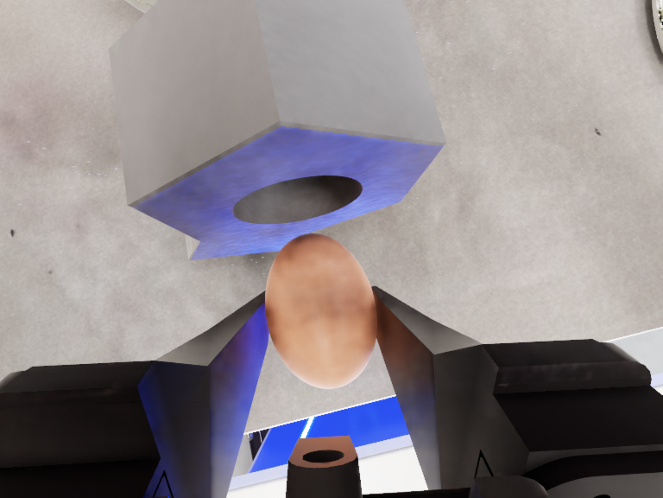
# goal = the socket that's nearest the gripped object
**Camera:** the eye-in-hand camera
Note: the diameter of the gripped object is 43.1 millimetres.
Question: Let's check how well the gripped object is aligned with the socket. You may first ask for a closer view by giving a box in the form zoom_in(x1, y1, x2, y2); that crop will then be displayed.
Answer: zoom_in(60, 50, 470, 460)
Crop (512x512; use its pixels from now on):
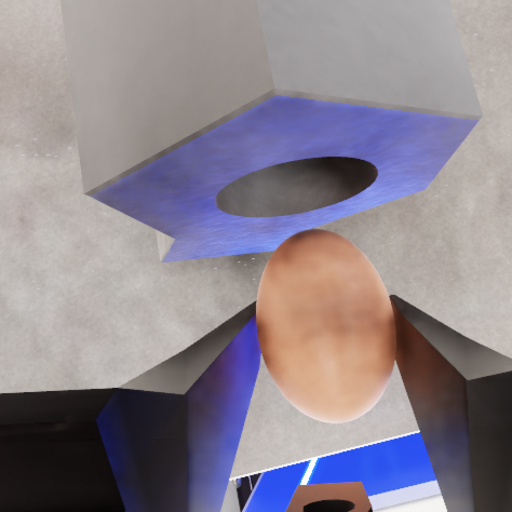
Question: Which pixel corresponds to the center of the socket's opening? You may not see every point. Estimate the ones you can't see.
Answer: (298, 192)
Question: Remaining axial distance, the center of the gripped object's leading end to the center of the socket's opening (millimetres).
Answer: 10.3 mm
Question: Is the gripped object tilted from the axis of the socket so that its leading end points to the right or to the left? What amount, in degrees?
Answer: Left, 0.5 degrees
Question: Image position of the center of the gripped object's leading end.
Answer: (305, 230)
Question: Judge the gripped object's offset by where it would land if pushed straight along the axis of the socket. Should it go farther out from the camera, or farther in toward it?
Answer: Farther in toward the camera, 7.3 mm.
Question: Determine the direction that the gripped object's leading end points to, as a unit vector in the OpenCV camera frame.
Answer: [-0.21, -0.98, -0.03]
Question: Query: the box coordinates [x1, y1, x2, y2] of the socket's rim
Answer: [214, 156, 377, 217]
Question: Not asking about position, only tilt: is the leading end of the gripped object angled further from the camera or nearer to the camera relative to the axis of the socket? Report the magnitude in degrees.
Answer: Nearer, 10.6 degrees
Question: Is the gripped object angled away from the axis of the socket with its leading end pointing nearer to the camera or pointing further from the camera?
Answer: Nearer
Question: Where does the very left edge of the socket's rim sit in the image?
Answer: (217, 208)
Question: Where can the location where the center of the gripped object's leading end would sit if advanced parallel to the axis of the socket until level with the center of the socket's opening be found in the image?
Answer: (299, 199)
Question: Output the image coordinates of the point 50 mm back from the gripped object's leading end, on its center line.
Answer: (339, 382)
